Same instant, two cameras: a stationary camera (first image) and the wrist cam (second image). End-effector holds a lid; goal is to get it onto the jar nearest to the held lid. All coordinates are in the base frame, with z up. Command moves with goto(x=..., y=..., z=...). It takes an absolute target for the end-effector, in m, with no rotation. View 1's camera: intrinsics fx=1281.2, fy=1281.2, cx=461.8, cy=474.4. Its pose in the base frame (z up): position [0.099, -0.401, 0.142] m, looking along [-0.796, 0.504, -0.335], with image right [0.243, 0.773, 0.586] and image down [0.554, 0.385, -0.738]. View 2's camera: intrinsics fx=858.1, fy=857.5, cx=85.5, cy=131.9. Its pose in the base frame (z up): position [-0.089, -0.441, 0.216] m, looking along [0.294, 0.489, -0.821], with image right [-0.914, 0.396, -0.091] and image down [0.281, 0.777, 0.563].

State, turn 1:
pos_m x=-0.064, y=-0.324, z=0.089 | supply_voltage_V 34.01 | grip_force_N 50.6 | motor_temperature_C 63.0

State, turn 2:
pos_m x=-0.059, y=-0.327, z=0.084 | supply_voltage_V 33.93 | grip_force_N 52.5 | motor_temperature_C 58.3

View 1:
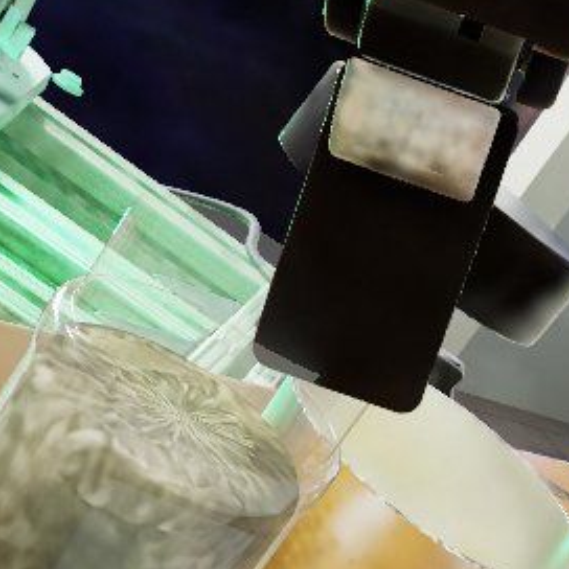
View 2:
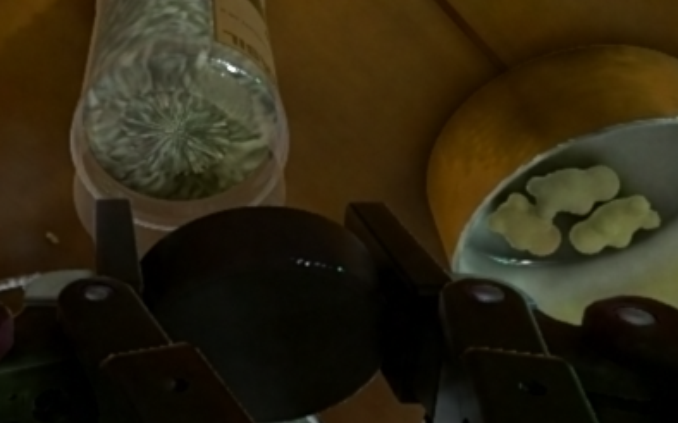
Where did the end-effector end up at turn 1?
x=-0.064, y=-0.324, z=0.089
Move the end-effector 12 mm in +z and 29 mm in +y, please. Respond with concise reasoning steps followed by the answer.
Now at x=-0.059, y=-0.327, z=0.084
Move by x=0.000, y=0.029, z=0.012
x: -0.059 + 0.000 = -0.059
y: -0.327 + 0.029 = -0.298
z: 0.084 + 0.012 = 0.096
=> goto(x=-0.059, y=-0.298, z=0.096)
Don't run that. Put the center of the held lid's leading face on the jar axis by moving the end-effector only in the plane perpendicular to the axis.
goto(x=-0.051, y=-0.343, z=0.084)
